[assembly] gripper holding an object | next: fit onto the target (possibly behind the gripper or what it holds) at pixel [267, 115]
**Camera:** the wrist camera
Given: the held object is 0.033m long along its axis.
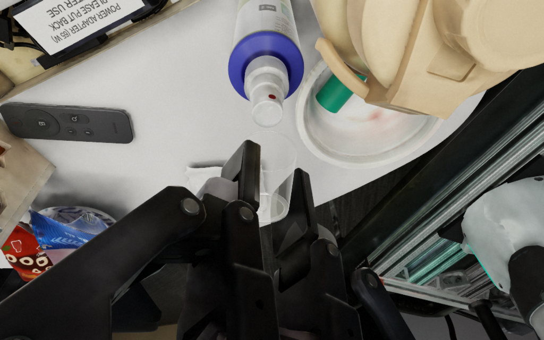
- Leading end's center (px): [267, 151]
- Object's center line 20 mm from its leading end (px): [265, 184]
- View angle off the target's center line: 32°
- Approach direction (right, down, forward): [-0.03, -0.67, 0.75]
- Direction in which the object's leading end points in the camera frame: [0.05, -0.74, 0.67]
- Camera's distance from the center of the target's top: 18.8 cm
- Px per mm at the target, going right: 1.8
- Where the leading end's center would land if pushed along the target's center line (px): [266, 111]
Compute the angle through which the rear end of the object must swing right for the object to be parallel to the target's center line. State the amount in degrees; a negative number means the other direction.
5
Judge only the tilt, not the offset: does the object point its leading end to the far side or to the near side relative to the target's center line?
Near side
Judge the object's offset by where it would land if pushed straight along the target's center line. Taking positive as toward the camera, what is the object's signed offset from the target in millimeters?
+2.0 mm
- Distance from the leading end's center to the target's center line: 2.1 mm
